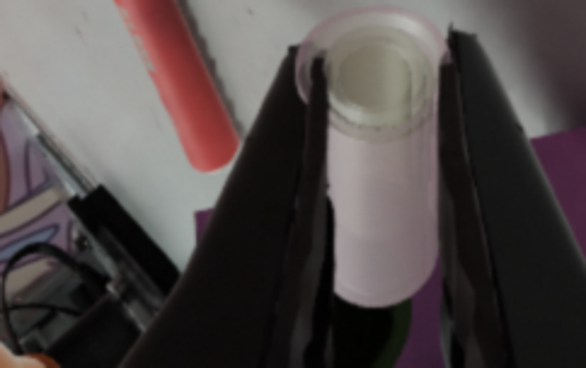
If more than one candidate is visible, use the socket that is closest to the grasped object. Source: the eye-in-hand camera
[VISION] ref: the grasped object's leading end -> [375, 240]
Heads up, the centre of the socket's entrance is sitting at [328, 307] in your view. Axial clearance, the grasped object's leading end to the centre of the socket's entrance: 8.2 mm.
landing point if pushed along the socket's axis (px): [376, 266]

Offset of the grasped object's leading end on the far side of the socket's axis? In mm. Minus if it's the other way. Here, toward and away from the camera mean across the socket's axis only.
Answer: 4.2

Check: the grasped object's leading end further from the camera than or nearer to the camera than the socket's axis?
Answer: further

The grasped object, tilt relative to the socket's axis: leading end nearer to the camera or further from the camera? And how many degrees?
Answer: 2.7 degrees nearer

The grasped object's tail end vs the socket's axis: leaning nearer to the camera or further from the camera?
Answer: further
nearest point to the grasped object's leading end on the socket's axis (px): [325, 282]
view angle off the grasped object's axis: 24.3 degrees
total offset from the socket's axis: 7.5 mm
